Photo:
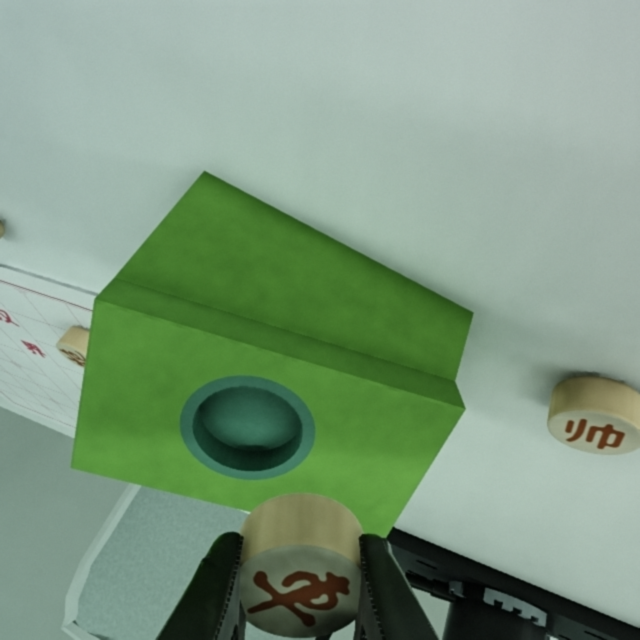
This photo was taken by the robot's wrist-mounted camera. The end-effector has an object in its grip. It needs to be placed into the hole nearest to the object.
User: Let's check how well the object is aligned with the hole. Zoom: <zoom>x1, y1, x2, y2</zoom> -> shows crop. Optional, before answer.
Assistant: <zoom>110, 260, 490, 640</zoom>
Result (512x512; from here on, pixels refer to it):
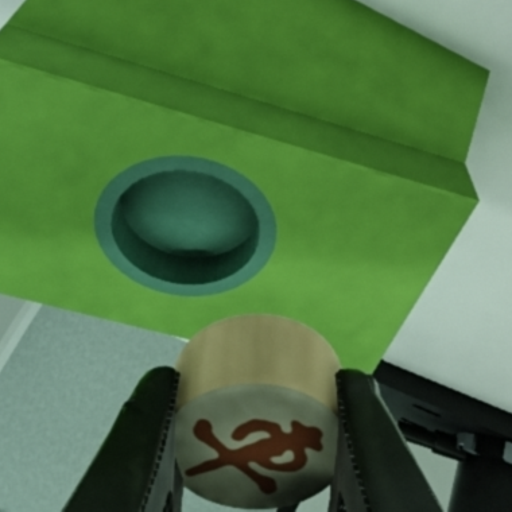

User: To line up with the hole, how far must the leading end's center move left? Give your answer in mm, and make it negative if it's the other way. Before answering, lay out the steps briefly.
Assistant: Leading end at (258, 374), hole at (185, 230)
Gap along the axis ≈ 28.7 mm
Pushed straight in, it lands at (265, 240)
Its miss has a component of 80.2 px right
Scale that way ≈ 5.42 px/mm
Offset = 80.2 / 5.42 = 14.8 mm
Answer: 14.8

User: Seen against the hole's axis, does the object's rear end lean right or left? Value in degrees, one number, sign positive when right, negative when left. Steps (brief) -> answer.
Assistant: Leading end at (258, 374)
10 mm back along its center line: (256, 434)
If it were straight, that would be at (255, 438)
The difference has a component of 0.4 px right
At about 7.42 px/mm, that's 0.4 / 7.42 = 0.1 mm
Its rear end leans asin(0.1 / 10) = 1° that way, so its leading end points left
Answer: 1

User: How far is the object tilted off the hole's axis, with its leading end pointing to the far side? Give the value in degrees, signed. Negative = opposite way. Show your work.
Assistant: Leading end at (258, 374)
10 mm back along its center line: (256, 434)
If it were straight, that would be at (255, 438)
The difference has a component of 3.3 px to the near side
At about 4.65 px/mm, that's 3.3 / 4.65 = 0.7 mm
Its rear end leans asin(0.7 / 10) = 4° that way, so its leading end points to the far side
Answer: 4

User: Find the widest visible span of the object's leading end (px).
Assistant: 167 px

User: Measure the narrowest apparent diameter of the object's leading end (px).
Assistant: 121 px

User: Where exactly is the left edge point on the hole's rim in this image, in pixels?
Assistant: (110, 222)

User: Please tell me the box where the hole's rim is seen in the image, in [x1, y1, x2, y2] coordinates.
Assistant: [111, 170, 259, 284]

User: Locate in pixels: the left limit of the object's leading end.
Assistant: (174, 365)

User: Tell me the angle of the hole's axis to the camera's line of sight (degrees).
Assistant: 42°

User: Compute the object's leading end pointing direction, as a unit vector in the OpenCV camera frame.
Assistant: [0.00, -0.42, 0.91]
